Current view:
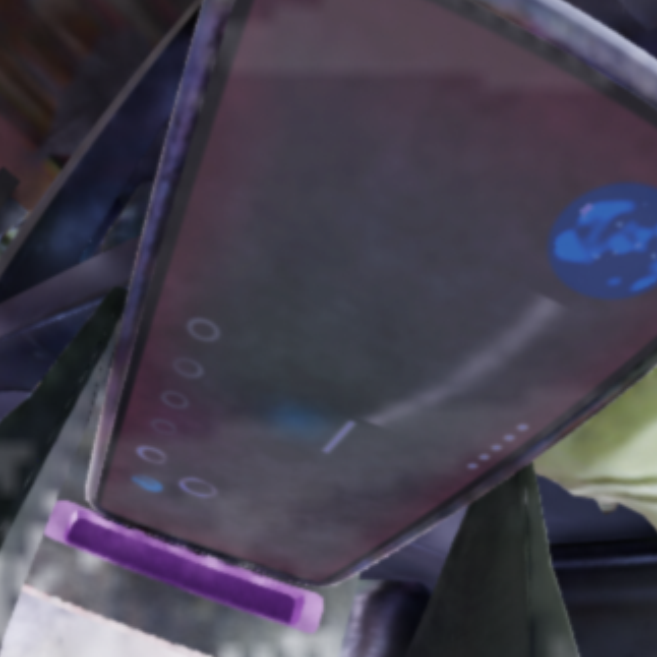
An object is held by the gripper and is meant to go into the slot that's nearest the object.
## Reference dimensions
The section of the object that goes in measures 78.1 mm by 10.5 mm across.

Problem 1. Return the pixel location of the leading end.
(210, 540)
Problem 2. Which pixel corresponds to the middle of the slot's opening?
(185, 569)
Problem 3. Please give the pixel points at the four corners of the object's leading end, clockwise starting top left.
(112, 489), (312, 558), (306, 587), (101, 517)
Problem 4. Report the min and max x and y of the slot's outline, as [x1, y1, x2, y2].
[61, 506, 307, 626]
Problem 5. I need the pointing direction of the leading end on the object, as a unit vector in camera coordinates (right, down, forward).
[-0.25, 0.55, 0.80]
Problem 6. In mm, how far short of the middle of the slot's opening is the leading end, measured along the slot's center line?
Can't tell exactly when looking along the axis: probably 3 to 25 mm. A side view would settle it.
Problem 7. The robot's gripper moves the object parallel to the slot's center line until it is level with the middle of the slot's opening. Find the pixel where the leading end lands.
(203, 548)
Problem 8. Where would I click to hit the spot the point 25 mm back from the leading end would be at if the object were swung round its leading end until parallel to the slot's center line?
(226, 520)
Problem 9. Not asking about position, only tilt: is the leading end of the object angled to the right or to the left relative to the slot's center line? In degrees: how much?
4° left
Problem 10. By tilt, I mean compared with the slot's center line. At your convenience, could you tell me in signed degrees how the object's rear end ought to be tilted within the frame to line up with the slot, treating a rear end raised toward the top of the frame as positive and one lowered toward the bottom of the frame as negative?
-5°
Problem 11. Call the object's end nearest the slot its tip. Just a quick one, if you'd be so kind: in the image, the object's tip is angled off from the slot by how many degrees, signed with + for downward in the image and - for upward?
+5°
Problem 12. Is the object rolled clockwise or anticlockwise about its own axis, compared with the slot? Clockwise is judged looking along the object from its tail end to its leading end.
anticlockwise
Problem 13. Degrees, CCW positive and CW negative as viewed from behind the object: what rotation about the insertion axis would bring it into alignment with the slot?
-2°
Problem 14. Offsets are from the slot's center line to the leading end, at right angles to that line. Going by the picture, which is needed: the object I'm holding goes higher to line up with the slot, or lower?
lower
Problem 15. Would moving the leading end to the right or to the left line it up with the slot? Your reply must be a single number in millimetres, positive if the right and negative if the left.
-5
